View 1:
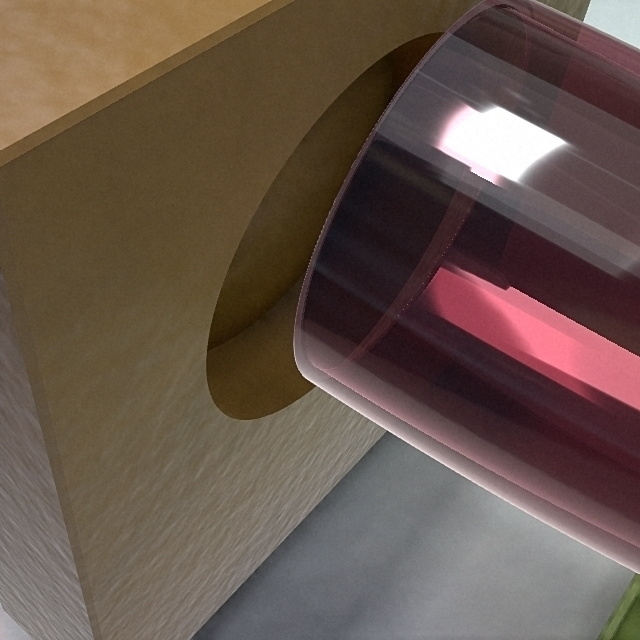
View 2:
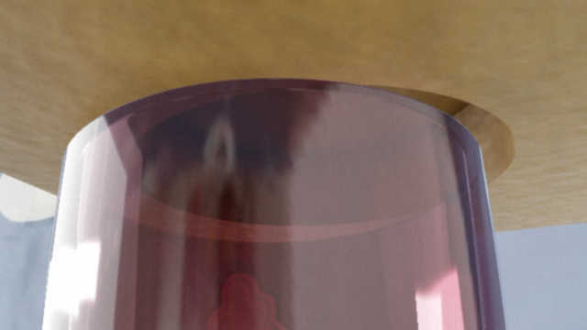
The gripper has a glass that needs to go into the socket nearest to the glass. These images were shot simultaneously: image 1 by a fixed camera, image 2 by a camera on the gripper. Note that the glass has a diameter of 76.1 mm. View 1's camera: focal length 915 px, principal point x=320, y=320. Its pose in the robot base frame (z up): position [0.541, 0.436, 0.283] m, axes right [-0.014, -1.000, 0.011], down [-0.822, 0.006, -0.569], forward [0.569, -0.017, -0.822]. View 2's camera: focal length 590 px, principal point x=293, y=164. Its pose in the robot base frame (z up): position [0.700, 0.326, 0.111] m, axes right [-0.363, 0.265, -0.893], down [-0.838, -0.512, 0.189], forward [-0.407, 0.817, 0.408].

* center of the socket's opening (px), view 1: x=356, y=240
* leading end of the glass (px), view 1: x=420, y=199
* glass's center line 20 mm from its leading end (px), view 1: x=517, y=253
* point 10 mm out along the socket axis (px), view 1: x=401, y=268
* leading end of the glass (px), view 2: x=275, y=186
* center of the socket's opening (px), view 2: x=319, y=176
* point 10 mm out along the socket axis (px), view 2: x=321, y=222
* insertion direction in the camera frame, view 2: [-0.03, -0.93, 0.36]
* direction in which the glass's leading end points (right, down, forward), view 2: [-0.02, -0.91, 0.41]
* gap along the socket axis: 5.1 mm
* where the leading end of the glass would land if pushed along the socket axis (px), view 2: x=274, y=161
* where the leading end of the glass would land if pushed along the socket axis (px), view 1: x=397, y=186

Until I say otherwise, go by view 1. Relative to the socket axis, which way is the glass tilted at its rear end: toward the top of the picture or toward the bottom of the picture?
up

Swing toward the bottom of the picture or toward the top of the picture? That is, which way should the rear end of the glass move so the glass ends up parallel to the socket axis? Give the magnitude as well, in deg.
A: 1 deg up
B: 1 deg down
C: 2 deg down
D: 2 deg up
C

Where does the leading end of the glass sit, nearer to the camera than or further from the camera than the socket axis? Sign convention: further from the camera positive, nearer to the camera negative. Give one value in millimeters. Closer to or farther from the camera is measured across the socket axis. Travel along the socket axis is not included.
3.8

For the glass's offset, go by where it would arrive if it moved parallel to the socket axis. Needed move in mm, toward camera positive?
3.8 mm

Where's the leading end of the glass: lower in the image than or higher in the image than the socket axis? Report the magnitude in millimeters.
higher, 12.1 mm

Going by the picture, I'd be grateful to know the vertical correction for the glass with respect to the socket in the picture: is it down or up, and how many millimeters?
Down, 12.1 mm

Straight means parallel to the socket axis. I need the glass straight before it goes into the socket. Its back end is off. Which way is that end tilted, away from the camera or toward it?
Away from the camera.

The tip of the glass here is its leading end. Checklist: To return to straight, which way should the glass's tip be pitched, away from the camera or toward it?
The tip should be pitched 3° away from the camera.

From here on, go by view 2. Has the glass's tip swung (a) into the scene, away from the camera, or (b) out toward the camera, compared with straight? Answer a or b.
a

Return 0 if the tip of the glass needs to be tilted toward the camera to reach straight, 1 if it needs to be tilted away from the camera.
0
